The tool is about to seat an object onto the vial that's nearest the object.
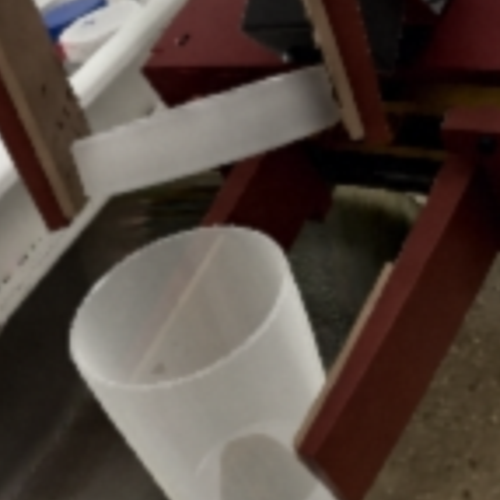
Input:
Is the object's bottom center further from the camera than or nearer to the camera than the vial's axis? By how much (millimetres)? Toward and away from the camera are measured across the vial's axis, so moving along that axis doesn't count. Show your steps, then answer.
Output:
Bottom at [214, 154], vial at [174, 299]
Gap along the axis ≈ 18.2 mm
Pushed straight on, it lands at [250, 241]
Its miss has a component of 22.2 px further from the camera
Scale that way ≈ 3.33 px/mm
Offset = 22.2 / 3.33 = 6.7 mm
Answer: 6.7 mm further
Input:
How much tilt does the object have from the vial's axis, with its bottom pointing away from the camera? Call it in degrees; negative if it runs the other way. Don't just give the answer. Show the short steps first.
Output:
If it were straight, the object would be seen about 63° from end-on
It's seen about 86° from end-on
Its rear end leans 86 - 63 = 23° further from the camera, so its bottom points nearer to the camera
Answer: -23
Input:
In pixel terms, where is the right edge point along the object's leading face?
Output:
[339, 116]
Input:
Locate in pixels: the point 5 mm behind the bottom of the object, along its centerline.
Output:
[204, 125]
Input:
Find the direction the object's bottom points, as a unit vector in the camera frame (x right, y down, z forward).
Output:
[0.33, 0.92, 0.20]
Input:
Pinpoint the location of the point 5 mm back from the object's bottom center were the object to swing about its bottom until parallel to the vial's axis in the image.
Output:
[203, 129]
